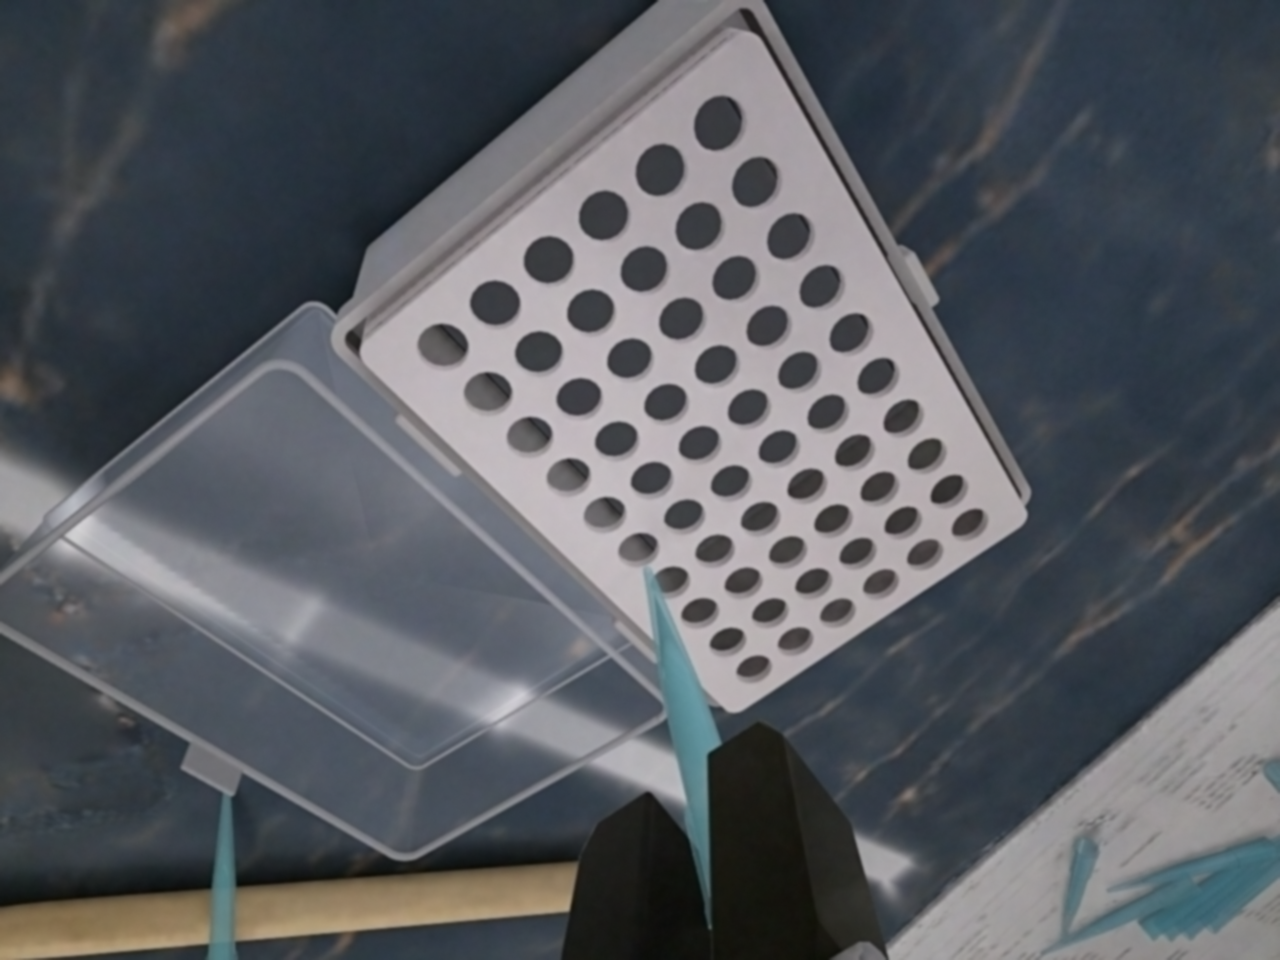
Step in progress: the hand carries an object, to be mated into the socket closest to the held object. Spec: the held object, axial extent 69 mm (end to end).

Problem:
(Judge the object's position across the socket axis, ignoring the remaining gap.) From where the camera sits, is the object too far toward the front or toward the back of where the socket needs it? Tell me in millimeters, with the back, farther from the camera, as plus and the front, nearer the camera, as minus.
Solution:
+1.8 mm
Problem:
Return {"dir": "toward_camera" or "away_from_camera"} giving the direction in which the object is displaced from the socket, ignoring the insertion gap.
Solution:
{"dir": "away_from_camera"}
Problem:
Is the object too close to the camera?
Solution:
No.
